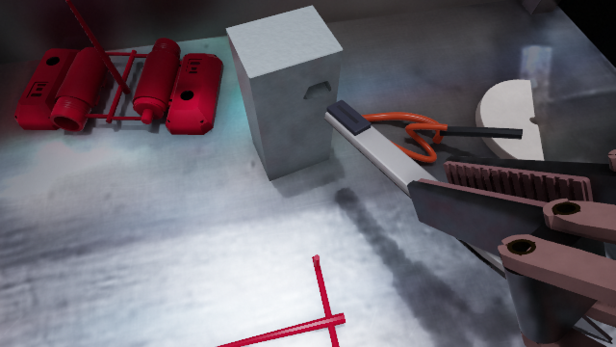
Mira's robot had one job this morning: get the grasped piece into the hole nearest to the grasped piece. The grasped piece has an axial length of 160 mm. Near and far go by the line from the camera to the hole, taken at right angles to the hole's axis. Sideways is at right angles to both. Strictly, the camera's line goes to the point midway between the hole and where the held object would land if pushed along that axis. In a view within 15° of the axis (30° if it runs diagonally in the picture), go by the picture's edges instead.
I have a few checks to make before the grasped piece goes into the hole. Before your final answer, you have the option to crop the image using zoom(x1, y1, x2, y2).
zoom(260, 40, 420, 200)
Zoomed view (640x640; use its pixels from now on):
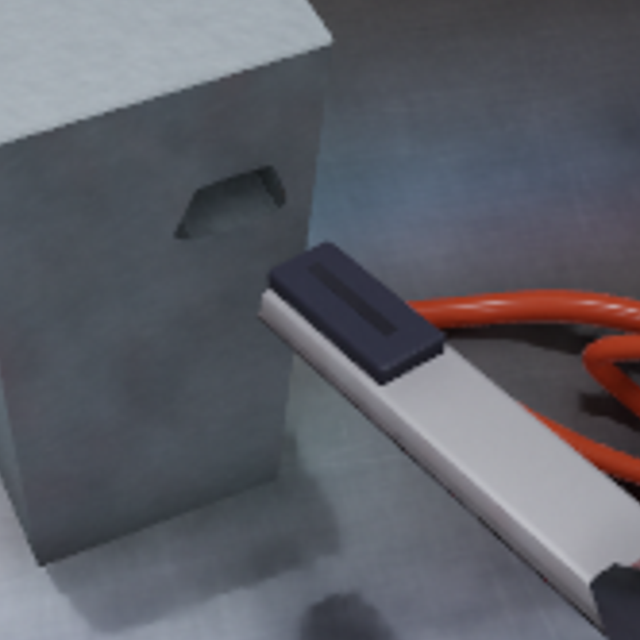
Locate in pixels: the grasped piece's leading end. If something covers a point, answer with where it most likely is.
(296, 276)
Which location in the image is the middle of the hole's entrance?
(231, 203)
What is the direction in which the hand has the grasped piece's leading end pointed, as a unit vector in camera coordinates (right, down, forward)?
[-0.54, -0.62, 0.57]
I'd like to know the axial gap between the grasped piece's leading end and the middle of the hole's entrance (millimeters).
14.1 mm
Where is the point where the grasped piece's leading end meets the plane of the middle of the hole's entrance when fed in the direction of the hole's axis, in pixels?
(257, 212)
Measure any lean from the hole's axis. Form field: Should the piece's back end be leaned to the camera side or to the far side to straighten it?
The back end should be leaned 7° to the far side.
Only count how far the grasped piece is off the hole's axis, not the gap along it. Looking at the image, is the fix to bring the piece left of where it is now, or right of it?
The fix is to bring it left.
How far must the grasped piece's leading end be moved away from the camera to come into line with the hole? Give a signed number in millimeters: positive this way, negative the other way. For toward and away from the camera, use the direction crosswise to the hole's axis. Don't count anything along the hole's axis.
-5.4
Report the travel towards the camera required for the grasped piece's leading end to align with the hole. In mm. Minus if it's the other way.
5.4
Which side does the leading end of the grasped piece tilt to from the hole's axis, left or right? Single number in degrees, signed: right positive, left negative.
-14
